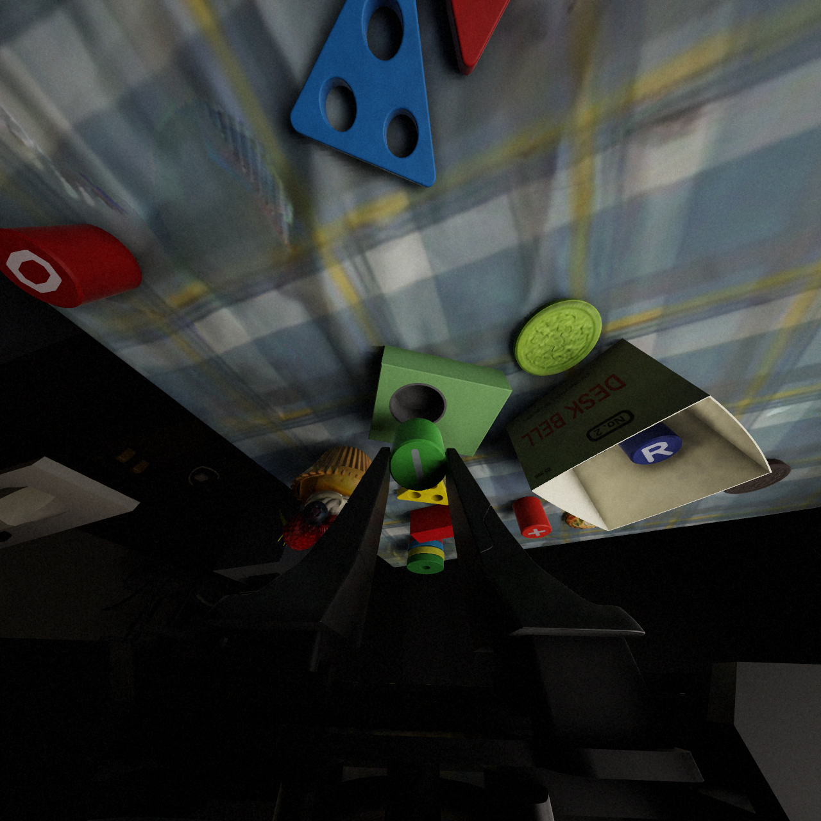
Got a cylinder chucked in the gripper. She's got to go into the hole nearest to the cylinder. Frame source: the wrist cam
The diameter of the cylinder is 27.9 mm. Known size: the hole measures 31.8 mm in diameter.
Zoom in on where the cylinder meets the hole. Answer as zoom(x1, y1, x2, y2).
zoom(350, 360, 500, 510)
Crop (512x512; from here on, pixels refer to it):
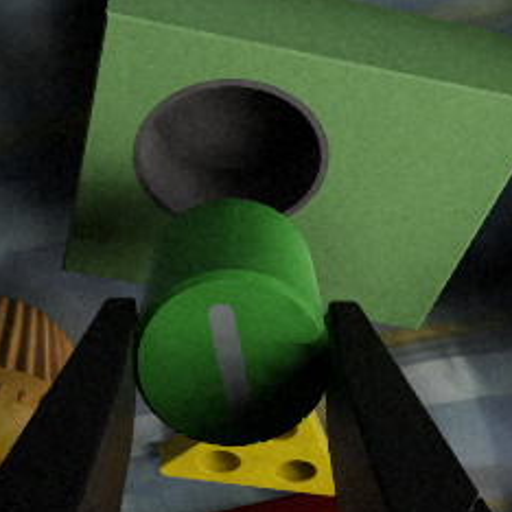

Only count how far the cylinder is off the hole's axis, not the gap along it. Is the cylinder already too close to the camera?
No

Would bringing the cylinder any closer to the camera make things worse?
No

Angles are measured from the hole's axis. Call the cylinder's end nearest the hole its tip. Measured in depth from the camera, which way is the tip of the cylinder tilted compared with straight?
Away from the camera

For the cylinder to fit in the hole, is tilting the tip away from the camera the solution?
No

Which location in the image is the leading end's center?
[230, 272]

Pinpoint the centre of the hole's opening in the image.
[230, 160]

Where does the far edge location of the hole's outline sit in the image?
[231, 226]

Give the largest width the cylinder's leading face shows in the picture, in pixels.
163 px

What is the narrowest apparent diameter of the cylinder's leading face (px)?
148 px

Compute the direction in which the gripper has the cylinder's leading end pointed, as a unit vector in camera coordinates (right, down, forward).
[0.02, -0.31, 0.95]

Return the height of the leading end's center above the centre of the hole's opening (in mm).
15.9 mm

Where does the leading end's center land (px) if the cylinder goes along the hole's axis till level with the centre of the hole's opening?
[230, 210]

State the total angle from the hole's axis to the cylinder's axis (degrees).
22°
